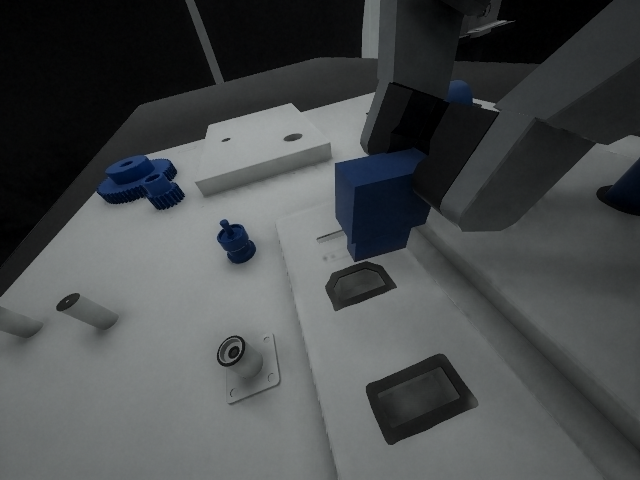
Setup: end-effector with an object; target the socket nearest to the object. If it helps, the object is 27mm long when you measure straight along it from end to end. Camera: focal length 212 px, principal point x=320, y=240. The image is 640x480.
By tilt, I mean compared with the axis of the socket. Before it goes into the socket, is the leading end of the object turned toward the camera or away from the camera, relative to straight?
toward
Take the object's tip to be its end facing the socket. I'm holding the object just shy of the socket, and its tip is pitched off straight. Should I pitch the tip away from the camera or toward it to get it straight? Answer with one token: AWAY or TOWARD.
AWAY
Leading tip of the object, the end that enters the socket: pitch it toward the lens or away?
Away
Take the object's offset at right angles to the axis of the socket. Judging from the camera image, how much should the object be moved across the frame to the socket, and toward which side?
5.9 mm toward the left
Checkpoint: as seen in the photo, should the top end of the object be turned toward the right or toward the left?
left
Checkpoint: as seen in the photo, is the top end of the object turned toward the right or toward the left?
right
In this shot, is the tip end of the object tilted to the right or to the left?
It's tilted to the left.
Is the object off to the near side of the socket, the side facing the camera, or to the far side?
far
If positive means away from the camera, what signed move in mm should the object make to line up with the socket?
-1.6 mm
